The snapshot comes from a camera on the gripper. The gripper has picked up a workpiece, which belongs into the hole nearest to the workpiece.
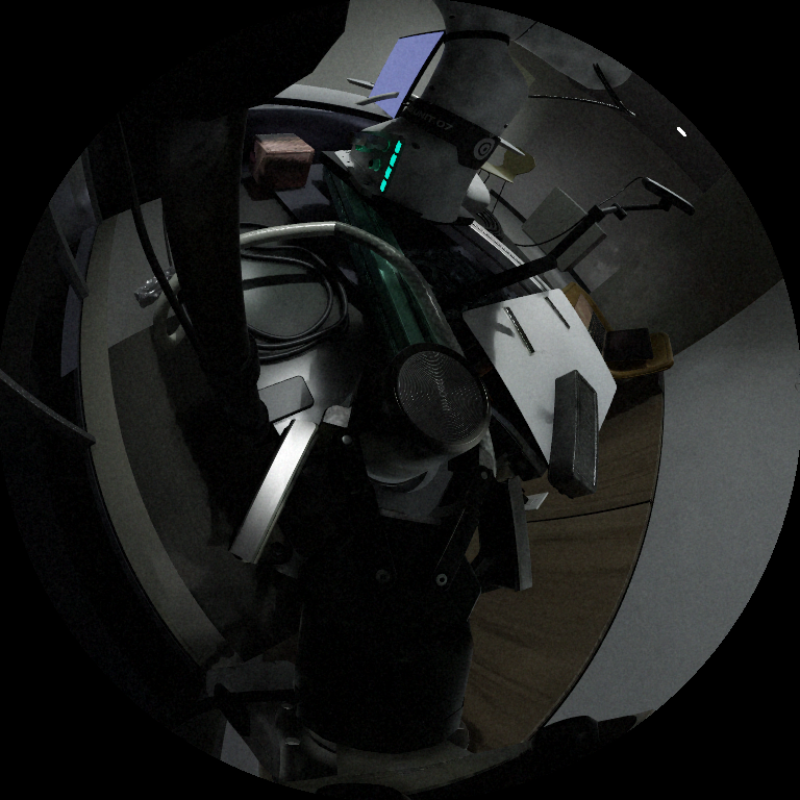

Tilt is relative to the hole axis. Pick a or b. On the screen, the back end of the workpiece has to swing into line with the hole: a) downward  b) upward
a
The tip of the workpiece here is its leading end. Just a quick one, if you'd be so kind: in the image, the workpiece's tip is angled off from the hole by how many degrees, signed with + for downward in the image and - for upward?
+2°
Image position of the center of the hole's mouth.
(401, 447)
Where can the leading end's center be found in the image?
(388, 438)
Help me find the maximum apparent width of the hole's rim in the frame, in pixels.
91 px
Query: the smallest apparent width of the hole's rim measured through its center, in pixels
81 px
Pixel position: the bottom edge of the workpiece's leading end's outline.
(388, 486)
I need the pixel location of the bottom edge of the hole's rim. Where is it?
(402, 493)
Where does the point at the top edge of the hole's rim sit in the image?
(401, 404)
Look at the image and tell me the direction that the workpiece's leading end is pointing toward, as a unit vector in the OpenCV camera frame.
[-0.40, 0.41, 0.82]
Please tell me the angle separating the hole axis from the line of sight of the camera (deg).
28°
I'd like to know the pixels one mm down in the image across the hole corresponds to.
1.3
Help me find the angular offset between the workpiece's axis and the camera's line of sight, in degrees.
28°
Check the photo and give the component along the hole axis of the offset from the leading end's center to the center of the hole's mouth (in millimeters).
13.8 mm
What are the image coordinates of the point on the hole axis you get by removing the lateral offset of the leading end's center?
(410, 442)
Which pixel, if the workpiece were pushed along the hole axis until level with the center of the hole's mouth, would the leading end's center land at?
(381, 443)
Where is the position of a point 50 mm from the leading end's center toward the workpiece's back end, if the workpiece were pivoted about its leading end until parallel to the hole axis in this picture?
(424, 412)
